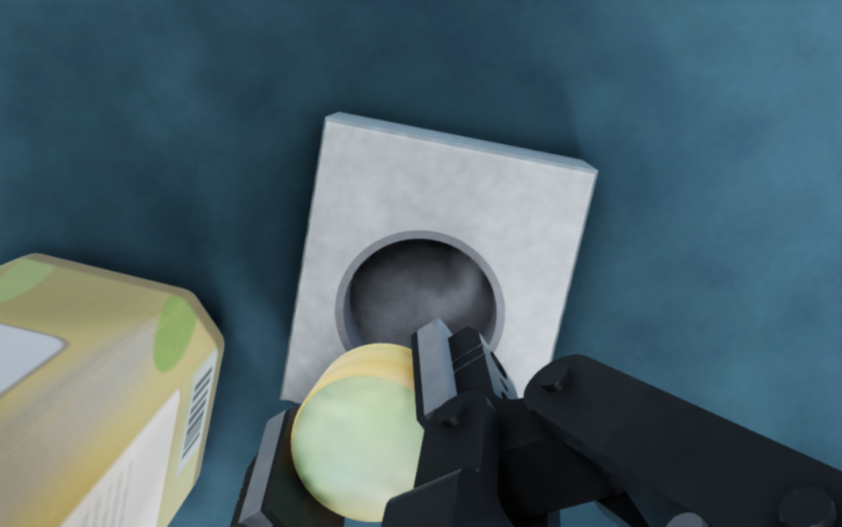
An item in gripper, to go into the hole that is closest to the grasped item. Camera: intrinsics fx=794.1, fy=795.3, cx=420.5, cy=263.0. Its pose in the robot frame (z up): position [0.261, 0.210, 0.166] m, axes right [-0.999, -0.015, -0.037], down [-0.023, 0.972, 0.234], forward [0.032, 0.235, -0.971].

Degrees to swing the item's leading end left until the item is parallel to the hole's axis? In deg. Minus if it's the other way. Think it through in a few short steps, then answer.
Leading end at [384, 412]
20 mm back along its center line: [369, 449]
If it were straight, that would be at [376, 454]
The difference has a component of 7.7 px left
At about 5.07 px/mm, that's 7.7 / 5.07 = 1.5 mm
Its back end leans asin(1.5 / 20) = 4° that way, so its leading end points right
=> +4
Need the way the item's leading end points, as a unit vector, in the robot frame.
[-0.07, 0.06, -1.00]
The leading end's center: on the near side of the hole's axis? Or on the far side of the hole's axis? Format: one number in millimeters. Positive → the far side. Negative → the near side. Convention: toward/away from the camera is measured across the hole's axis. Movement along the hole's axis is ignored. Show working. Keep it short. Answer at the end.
Leading end at [384, 412], hole at [419, 313]
Gap along the axis ≈ 10.1 mm
Pushed straight in, it lands at [388, 394]
Its miss has a component of 84.9 px to the far side
Scale that way ≈ 4.09 px/mm
Offset = 84.9 / 4.09 = 20.8 mm
=> +20.8
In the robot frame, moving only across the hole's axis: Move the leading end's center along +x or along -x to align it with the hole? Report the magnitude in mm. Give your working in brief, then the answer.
Move right ≈ 4.1 mm, along [-0.99, 0.15, 0.00]
Move to the far side ≈ -20.8 mm, along [0.15, 0.99, 0.00]
x: 4.1 × -0.99 + -20.8 × 0.15 = -7.2 mm
=> 7.2 mm -x
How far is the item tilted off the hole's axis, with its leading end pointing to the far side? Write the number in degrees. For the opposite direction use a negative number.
+3
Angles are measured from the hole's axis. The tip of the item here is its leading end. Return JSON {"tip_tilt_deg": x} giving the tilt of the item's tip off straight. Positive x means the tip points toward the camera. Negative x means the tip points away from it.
{"tip_tilt_deg": -3}
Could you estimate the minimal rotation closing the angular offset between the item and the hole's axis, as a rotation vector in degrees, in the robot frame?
[-3, -4, 0]
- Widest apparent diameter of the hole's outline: 154 px
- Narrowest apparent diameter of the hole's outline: 146 px
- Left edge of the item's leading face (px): [314, 398]
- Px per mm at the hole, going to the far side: 4.2
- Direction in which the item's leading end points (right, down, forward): [0.10, -0.18, 0.98]
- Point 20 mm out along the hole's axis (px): [415, 342]
